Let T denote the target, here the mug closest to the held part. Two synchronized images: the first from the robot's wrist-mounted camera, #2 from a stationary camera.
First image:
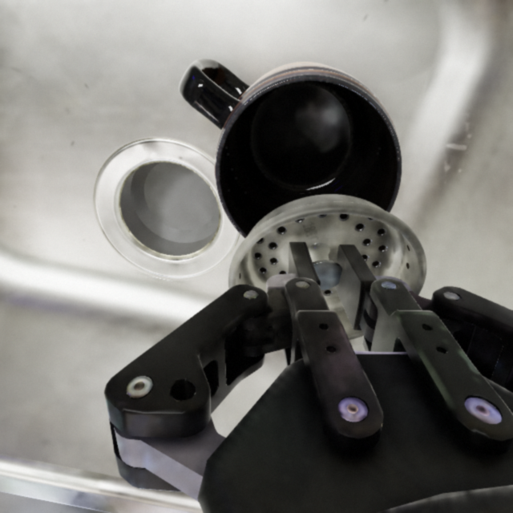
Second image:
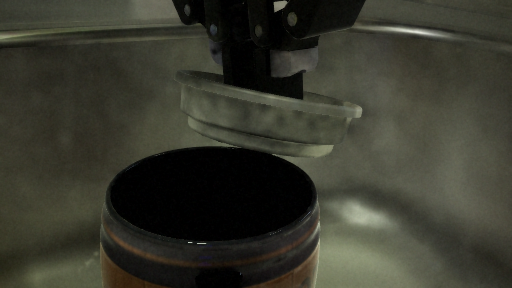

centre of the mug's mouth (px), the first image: [307, 179]
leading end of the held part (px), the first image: [319, 250]
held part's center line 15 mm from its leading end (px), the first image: [322, 273]
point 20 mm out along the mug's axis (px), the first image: [309, 193]
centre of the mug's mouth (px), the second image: [213, 185]
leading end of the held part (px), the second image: [258, 140]
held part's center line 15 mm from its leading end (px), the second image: [265, 107]
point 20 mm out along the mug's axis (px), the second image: [213, 140]
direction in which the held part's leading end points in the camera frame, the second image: [-0.20, 0.97, 0.16]
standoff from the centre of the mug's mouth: 10.2 mm
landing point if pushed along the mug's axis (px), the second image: [257, 161]
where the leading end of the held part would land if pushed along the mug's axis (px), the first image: [317, 241]
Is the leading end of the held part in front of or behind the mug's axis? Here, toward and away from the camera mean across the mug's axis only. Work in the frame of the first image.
behind
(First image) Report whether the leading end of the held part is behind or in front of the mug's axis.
behind
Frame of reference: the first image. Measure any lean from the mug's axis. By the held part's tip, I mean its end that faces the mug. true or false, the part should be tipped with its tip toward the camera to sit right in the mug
false
